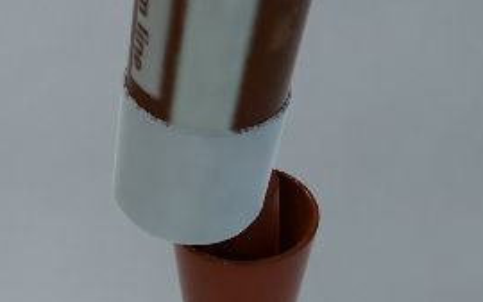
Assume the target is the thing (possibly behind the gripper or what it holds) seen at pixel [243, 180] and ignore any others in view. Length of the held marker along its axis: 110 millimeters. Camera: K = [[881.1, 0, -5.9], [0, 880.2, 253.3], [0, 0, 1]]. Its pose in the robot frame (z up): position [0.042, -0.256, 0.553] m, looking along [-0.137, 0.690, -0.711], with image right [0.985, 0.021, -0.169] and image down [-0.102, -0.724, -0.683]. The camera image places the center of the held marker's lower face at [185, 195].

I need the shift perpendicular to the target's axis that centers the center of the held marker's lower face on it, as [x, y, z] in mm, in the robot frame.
[7.7, 4.6, 0.0]

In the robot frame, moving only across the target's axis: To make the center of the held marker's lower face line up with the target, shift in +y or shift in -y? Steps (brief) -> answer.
Move right ≈ 6.9 mm, along [0.99, -0.15, 0.00]
Move away from the camera ≈ 5.7 mm, along [0.15, 0.99, 0.00]
y: 6.9 × -0.15 + 5.7 × 0.99 = 4.6 mm
Answer: +y

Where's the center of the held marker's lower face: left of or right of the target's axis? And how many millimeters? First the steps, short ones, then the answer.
Lower end at [185, 195], target at [243, 180]
Gap along the axis ≈ 2.8 mm
Pushed straight on, it lands at [186, 212]
Its miss has a component of 57.2 px left
Scale that way ≈ 8.29 px/mm
Offset = 57.2 / 8.29 = 6.9 mm
Answer: 6.9 mm left

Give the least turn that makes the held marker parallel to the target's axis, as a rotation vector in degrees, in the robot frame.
[-1, -8, 0]

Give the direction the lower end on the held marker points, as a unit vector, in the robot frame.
[-0.14, 0.01, -0.99]

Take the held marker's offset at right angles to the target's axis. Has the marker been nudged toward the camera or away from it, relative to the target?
Toward it

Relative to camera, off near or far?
Near

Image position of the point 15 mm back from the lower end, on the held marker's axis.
[203, 94]

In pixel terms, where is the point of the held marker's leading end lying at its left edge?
[112, 188]

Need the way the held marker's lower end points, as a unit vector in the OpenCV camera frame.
[0.03, 0.68, 0.73]

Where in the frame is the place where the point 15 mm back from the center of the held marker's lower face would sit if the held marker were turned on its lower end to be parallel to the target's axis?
[183, 95]
